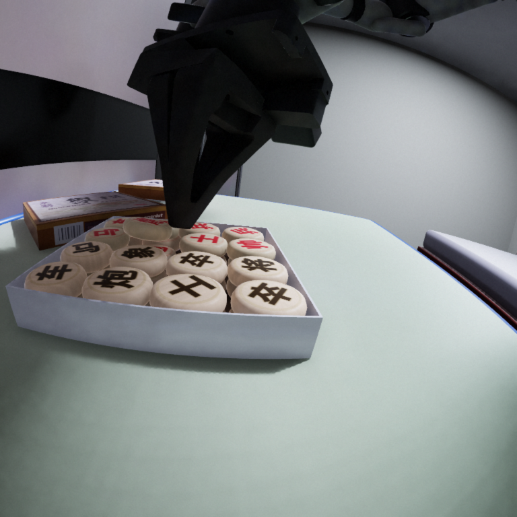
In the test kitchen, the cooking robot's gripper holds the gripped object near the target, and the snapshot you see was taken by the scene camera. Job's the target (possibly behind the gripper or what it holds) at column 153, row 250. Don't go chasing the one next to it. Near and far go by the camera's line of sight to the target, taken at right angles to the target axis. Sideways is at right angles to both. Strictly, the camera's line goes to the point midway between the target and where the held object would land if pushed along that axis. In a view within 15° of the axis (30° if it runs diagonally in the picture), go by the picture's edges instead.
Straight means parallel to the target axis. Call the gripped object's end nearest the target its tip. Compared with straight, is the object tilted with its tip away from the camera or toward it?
It's tilted with its tip toward the camera.
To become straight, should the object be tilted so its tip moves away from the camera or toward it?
It should be tilted so its tip moves away from the camera.
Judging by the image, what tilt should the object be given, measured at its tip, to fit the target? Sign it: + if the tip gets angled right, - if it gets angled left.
9°
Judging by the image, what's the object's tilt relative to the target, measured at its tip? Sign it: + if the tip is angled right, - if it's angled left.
-9°
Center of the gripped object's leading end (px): [146, 236]
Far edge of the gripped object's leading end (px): [146, 231]
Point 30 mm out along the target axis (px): [154, 195]
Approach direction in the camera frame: [-0.13, 0.93, 0.34]
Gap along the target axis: 8.8 mm
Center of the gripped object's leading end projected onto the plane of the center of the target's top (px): [146, 251]
